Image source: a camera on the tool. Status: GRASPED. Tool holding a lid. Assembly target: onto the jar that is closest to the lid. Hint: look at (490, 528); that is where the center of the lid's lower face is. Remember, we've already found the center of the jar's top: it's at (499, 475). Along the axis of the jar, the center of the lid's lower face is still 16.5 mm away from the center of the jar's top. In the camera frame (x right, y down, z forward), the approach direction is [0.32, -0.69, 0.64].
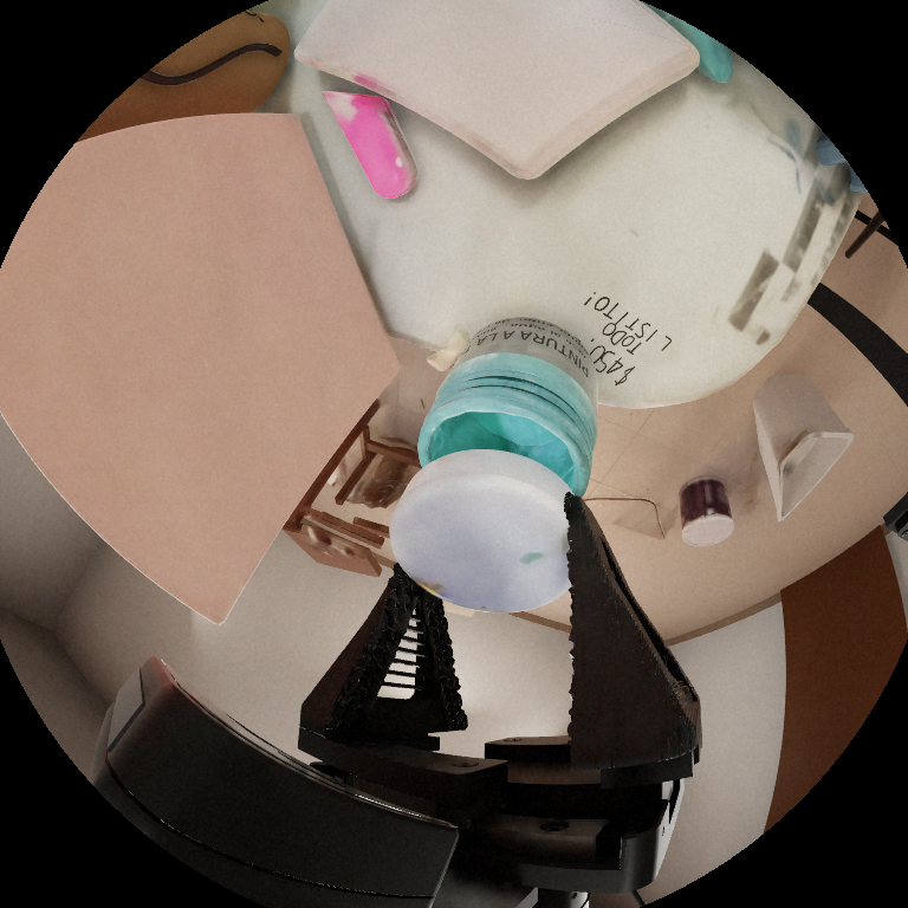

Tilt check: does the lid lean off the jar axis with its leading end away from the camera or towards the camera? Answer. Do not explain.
Away

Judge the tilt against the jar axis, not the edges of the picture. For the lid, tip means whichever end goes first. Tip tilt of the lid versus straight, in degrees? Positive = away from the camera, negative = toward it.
+15.0°

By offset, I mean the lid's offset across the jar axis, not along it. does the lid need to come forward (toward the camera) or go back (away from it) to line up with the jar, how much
forward, 11.3 mm
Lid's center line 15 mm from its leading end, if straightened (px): (479, 563)
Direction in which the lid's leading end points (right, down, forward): [0.23, -0.52, 0.82]
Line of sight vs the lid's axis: 44.7°
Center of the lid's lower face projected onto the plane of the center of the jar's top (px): (501, 494)

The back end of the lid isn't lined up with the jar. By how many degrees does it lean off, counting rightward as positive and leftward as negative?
+3.6°
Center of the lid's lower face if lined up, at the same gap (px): (488, 510)
